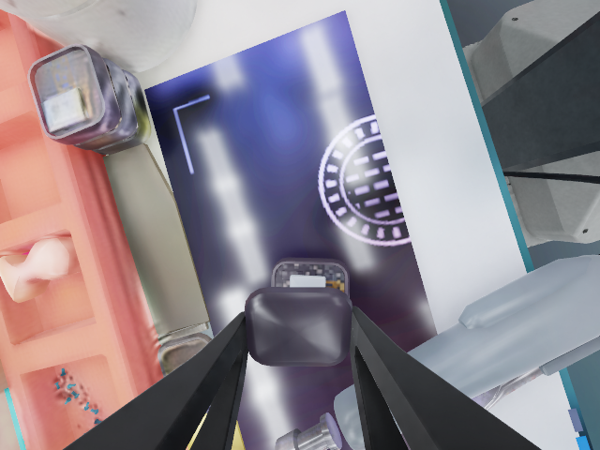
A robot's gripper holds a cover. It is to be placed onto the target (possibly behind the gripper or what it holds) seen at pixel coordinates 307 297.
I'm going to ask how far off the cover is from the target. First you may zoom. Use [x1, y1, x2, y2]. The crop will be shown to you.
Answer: [190, 230, 360, 400]
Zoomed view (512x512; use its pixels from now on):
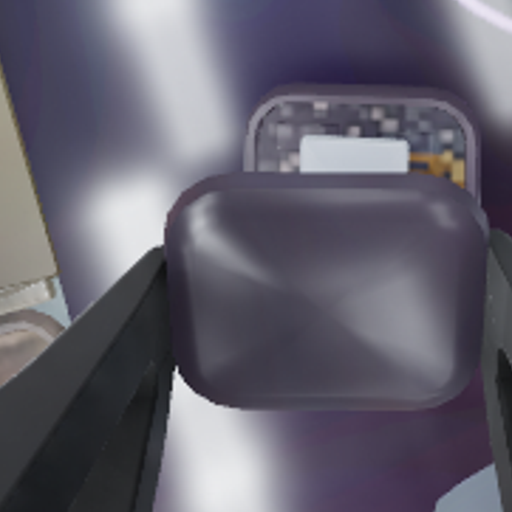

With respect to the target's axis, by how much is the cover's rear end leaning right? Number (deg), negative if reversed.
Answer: +10.0

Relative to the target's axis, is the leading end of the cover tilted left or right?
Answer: Left

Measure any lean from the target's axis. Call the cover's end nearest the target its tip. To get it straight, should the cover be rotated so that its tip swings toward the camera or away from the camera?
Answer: Away from the camera

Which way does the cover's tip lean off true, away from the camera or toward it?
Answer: Toward

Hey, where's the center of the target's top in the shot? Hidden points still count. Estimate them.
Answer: (352, 204)

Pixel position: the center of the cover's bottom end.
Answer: (326, 288)

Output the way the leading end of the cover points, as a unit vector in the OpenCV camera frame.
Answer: [0.01, -0.27, 0.96]

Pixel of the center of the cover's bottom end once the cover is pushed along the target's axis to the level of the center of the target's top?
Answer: (352, 202)

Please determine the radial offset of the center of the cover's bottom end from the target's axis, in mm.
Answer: 0.4 mm
